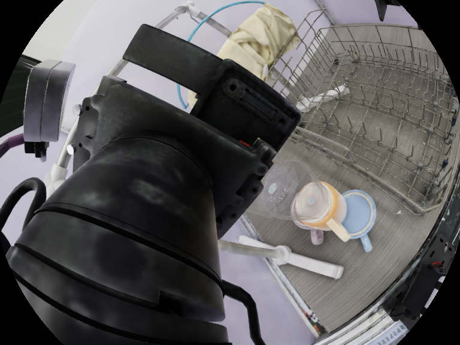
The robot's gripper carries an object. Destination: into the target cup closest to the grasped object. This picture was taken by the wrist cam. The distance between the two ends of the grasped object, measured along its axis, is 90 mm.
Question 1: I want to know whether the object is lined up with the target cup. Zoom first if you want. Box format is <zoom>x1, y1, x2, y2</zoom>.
<zoom>200, 100, 360, 260</zoom>
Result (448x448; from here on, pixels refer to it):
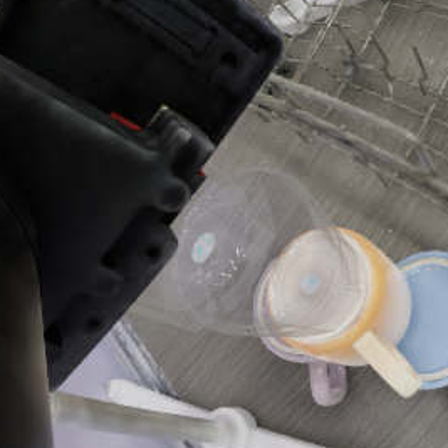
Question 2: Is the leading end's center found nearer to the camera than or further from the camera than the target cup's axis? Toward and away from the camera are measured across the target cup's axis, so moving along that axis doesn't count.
Nearer
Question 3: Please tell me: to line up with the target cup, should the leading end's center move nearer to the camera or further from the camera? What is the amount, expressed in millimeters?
Further, 12.6 mm
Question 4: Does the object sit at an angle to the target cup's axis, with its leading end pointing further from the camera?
No
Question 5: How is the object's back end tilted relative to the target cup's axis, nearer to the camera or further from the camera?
Further
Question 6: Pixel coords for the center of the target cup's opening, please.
(241, 247)
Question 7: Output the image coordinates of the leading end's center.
(213, 253)
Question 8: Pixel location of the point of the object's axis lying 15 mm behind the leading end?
(186, 237)
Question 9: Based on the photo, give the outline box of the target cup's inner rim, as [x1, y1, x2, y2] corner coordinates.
[179, 173, 313, 326]
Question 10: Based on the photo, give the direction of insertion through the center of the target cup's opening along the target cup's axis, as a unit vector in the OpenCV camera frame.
[0.76, 0.34, 0.55]
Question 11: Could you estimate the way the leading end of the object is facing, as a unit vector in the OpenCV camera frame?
[0.83, 0.45, 0.32]
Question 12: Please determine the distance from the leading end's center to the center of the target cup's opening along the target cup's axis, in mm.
32.6 mm
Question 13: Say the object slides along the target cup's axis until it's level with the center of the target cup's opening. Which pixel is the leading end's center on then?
(252, 272)
